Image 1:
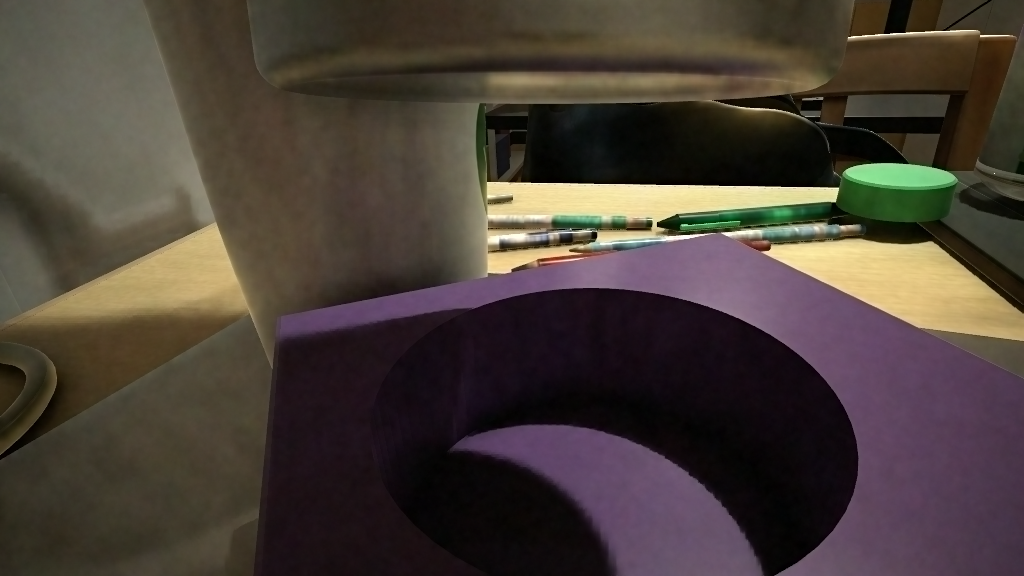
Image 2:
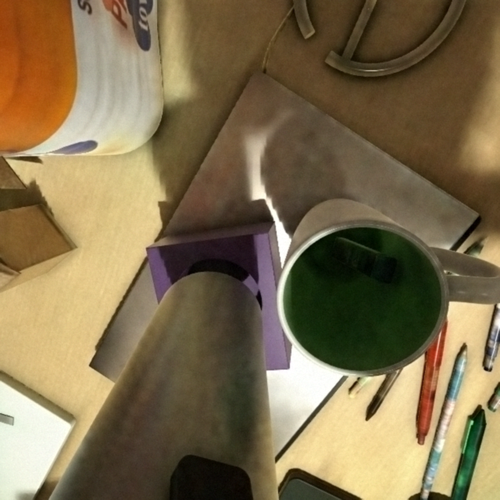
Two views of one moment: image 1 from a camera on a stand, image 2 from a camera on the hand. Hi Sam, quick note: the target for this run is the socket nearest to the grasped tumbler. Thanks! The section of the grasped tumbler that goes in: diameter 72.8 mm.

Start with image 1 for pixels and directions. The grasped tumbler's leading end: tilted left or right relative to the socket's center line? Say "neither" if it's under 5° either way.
neither
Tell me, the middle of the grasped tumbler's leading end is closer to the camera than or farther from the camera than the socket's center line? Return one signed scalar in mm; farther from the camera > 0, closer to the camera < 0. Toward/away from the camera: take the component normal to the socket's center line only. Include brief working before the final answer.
Image 1: leading end at (541, 94), socket at (598, 387)
Image 2: leading end at (210, 318), socket at (217, 302)
Let g be the gap along the axis, d the offset away from image 1's camera, and s the offset to the right in image 1
s ≈ -8.7 mm
In image 1 it looks 39.9 mm out along the axis: 0.8 g + 0.6 d + 0.04 s = 39.9
In image 2 it looks 2.3 mm across the axis (right is positive): 0.96 d + 0.28 s = 2.3
Solving: g = 46.6 mm, d = 4.9 mm
So: 4.9
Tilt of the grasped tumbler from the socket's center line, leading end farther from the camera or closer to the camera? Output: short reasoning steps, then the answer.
If it were straight, the grasped tumbler would be seen about 83° from end-on
It's seen about 93° from end-on
Its rear end leans 93 - 83 = 10° farther from the camera, so its leading end points closer to the camera
So: Closer
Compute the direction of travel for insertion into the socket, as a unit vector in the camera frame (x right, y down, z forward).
[0.05, 0.89, 0.44]
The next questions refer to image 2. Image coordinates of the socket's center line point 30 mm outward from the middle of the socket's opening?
(207, 317)
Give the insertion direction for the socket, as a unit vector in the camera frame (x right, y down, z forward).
[0.16, -0.24, 0.96]
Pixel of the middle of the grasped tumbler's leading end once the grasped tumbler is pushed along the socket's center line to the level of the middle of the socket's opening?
(225, 294)
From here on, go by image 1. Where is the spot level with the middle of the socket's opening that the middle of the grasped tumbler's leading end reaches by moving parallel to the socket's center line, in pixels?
(547, 369)
